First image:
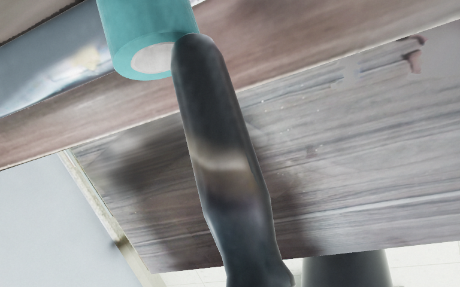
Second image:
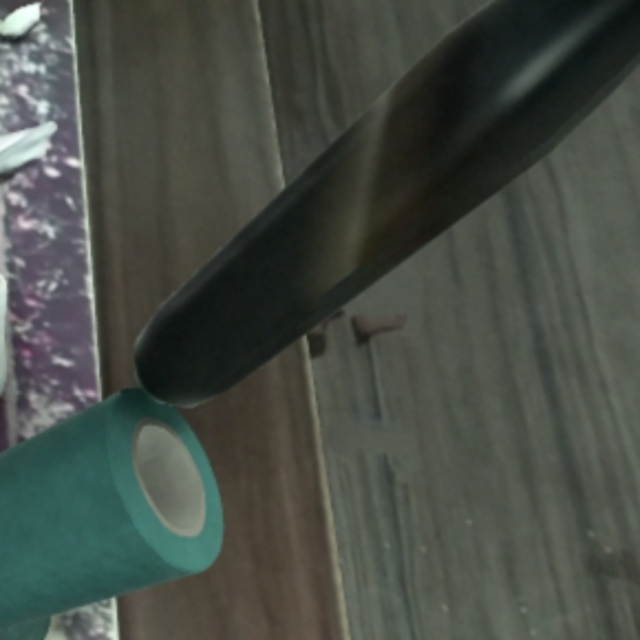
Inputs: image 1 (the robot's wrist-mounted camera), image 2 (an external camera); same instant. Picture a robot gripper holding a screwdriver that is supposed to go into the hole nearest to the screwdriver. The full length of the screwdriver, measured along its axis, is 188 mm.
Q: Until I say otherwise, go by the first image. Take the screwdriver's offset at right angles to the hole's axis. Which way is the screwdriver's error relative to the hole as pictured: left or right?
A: Right
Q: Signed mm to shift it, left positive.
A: 12.9 mm
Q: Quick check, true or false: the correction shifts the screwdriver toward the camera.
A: False
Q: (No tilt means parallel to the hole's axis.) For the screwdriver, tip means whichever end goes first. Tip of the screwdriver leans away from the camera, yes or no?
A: Yes
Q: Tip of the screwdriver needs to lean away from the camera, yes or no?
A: No
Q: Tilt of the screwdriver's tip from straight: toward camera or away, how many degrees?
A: Away, 15°
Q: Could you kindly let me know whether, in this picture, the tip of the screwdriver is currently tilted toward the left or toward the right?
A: The tip is tilted toward the right.
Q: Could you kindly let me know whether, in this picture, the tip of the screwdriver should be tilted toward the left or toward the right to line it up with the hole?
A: The tip should be tilted toward the left.
